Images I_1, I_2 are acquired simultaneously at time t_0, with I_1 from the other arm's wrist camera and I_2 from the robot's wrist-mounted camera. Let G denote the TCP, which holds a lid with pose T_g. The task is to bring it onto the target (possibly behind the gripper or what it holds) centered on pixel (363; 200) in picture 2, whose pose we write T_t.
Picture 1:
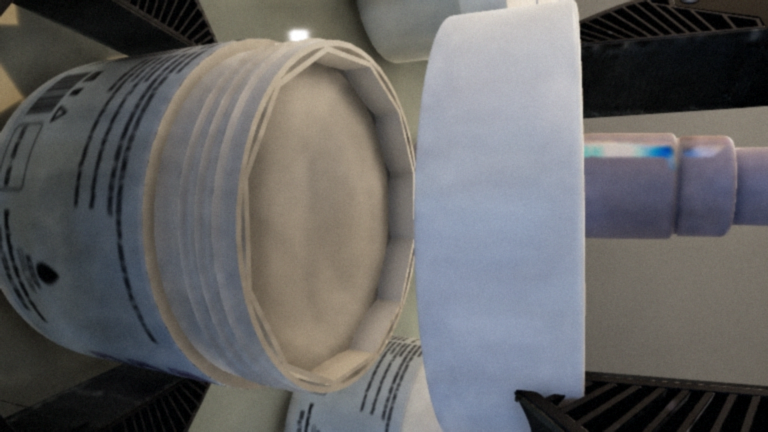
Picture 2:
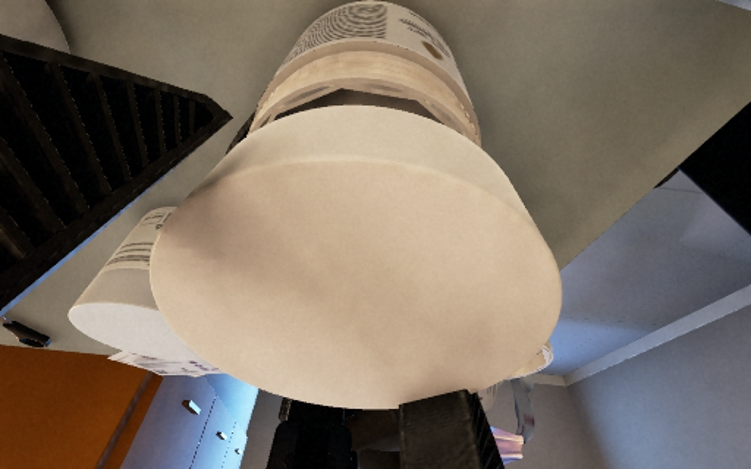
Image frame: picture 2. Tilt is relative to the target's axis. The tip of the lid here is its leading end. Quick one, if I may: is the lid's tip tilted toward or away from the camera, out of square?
Away
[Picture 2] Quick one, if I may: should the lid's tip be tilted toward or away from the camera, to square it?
Toward
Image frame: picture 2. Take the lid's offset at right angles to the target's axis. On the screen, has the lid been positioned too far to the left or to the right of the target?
It has been positioned too far to the right.
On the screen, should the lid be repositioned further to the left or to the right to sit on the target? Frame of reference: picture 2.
It should be repositioned further to the left.
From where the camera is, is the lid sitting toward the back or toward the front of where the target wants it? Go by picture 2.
front
